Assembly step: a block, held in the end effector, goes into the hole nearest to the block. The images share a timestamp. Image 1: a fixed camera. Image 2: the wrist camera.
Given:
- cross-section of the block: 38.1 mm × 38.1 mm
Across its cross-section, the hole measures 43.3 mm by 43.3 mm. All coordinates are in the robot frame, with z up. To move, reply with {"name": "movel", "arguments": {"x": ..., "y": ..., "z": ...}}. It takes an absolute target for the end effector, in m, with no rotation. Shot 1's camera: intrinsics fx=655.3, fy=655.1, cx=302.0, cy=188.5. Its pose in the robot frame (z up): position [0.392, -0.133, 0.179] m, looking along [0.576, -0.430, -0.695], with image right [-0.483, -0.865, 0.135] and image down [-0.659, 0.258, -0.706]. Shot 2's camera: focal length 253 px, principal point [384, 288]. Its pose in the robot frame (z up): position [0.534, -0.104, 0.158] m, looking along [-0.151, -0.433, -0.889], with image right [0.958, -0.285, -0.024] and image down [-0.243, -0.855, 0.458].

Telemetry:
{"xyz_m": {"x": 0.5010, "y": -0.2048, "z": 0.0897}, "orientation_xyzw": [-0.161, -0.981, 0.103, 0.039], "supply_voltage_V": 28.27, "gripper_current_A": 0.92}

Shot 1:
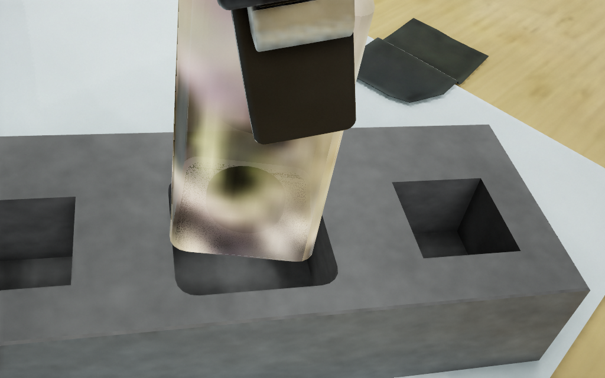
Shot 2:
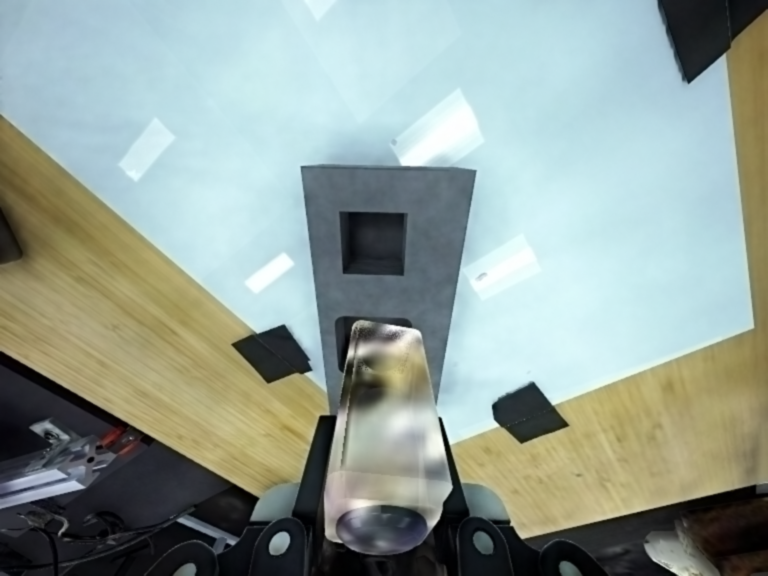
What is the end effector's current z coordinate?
0.0897
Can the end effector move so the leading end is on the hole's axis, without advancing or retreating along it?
{"name": "movel", "arguments": {"x": 0.4957, "y": -0.2042, "z": 0.0897}}
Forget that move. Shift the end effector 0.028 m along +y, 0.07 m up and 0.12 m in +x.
{"name": "movel", "arguments": {"x": 0.6210, "y": -0.1768, "z": 0.1597}}
